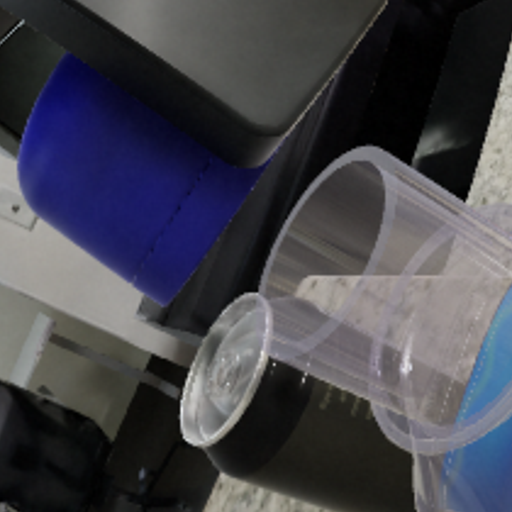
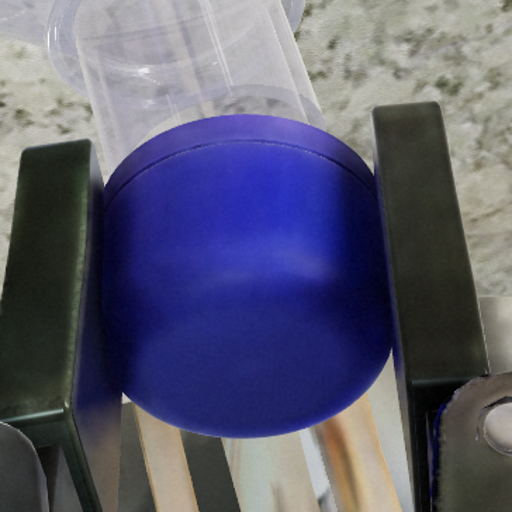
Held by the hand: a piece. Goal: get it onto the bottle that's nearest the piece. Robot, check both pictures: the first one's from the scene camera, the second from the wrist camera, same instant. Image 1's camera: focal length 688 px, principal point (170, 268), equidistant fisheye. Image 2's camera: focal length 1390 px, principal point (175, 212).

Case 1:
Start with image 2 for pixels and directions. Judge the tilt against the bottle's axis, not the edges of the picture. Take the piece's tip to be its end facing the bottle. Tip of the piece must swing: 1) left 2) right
1
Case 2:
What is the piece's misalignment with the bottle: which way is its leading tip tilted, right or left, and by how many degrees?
Right, 10.3 degrees
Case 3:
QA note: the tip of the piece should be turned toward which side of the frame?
Left
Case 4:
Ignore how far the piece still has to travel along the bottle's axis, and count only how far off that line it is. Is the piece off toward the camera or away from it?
toward
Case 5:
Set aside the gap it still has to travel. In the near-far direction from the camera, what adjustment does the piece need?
Move it farther from the camera.
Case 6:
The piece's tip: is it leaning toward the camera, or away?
away
